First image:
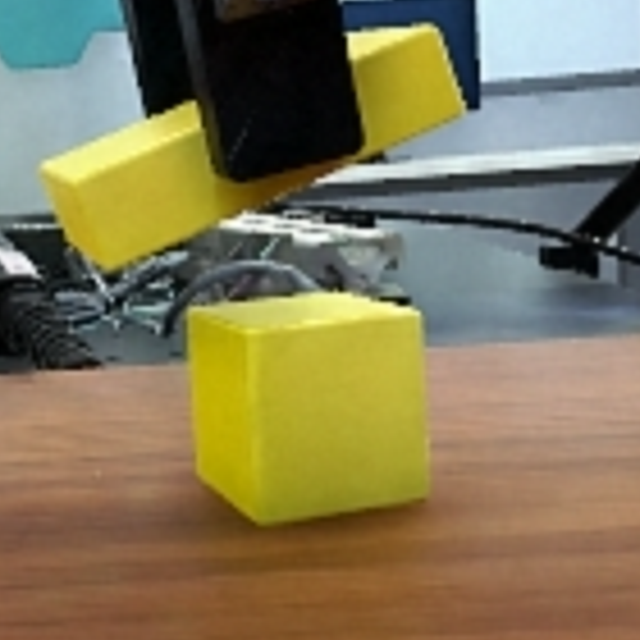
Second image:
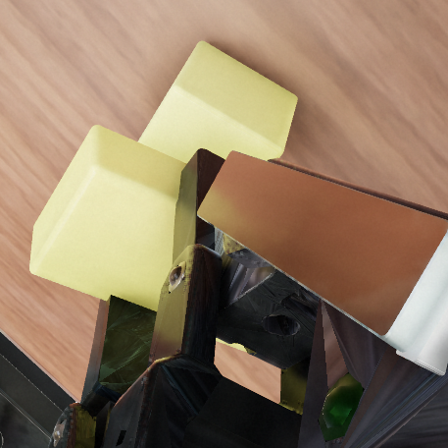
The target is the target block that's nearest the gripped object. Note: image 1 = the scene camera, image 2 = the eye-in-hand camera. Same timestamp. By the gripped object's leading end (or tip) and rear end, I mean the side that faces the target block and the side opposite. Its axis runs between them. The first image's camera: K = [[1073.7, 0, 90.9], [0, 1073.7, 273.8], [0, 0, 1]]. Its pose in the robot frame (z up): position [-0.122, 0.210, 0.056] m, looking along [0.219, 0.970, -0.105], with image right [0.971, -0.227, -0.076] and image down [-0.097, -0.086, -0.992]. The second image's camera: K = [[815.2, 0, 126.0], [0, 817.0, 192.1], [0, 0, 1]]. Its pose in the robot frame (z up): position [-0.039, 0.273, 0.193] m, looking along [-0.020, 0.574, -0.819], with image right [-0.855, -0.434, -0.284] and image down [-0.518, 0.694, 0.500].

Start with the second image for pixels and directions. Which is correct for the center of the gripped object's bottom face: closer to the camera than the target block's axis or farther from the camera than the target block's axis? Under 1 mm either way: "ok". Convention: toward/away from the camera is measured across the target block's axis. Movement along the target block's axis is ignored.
Farther
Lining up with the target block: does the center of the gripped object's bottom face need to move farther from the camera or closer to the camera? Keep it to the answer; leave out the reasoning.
Closer
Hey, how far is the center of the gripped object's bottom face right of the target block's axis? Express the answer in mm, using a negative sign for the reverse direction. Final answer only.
4
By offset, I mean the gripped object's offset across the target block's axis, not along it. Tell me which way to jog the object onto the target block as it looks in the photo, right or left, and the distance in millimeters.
Left, 4 millimeters
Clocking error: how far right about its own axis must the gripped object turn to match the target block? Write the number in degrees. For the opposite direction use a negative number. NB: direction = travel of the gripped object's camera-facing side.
-1.8
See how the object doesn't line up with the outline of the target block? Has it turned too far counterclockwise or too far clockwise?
clockwise
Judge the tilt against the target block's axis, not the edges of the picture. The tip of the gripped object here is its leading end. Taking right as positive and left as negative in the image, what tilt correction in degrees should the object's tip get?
19.1°
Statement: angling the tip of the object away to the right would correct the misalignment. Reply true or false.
true
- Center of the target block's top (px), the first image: (297, 307)
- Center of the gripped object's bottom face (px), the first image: (257, 183)
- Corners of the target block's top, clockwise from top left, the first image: (181, 306), (341, 289), (428, 308), (243, 329)
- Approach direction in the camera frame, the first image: [0.08, 0.99, 0.11]
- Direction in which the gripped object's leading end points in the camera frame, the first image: [0.36, 0.90, 0.24]
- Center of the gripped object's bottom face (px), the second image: (189, 228)
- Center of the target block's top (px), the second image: (197, 163)
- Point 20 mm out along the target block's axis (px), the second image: (177, 208)
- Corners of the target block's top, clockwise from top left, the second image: (172, 82), (286, 151), (220, 238), (116, 175)
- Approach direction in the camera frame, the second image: [0.28, -0.50, 0.82]
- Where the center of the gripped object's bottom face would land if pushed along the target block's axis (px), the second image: (208, 181)
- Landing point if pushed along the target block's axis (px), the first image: (265, 308)
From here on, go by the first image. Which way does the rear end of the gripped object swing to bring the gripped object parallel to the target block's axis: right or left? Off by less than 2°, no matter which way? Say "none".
Right
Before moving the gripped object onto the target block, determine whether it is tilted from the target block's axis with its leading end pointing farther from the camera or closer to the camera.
Farther
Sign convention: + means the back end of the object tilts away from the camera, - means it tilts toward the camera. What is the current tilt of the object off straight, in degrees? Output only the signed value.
-11.6
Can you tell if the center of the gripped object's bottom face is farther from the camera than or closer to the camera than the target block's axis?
Farther
